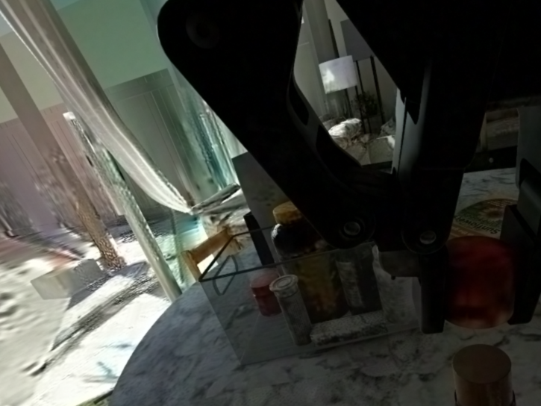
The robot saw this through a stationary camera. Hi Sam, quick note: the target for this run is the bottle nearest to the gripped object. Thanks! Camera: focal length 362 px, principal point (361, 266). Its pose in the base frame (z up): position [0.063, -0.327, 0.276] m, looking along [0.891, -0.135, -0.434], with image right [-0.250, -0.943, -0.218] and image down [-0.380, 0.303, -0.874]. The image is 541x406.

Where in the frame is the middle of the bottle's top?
(480, 362)
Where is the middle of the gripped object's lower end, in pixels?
(473, 305)
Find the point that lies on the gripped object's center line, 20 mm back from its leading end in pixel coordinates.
(475, 254)
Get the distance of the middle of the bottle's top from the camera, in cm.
14.7 cm
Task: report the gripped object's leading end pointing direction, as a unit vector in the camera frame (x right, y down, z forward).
[0.12, 0.87, 0.49]
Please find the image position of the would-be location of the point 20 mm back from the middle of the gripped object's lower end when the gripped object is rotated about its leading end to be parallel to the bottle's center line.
(468, 253)
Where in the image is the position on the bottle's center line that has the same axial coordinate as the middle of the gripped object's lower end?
(475, 304)
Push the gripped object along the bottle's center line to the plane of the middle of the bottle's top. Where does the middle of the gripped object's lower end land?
(479, 362)
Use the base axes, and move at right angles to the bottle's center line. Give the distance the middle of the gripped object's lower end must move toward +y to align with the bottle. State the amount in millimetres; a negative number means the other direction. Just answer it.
-0.5
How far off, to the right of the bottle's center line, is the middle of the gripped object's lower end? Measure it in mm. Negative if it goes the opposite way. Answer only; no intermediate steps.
-0.5
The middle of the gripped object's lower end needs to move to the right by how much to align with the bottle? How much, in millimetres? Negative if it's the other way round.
+0.5
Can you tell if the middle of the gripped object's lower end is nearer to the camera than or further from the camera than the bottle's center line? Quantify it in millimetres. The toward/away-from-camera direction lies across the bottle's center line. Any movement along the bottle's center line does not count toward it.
nearer, 0.2 mm
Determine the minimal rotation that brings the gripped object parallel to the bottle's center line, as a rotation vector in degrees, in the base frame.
[-5, 4, 0]
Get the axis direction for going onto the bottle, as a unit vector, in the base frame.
[0.00, 0.00, -1.00]
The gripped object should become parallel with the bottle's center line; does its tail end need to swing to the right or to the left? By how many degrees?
left, 6°
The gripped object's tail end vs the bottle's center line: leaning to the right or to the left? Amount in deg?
right, 6°
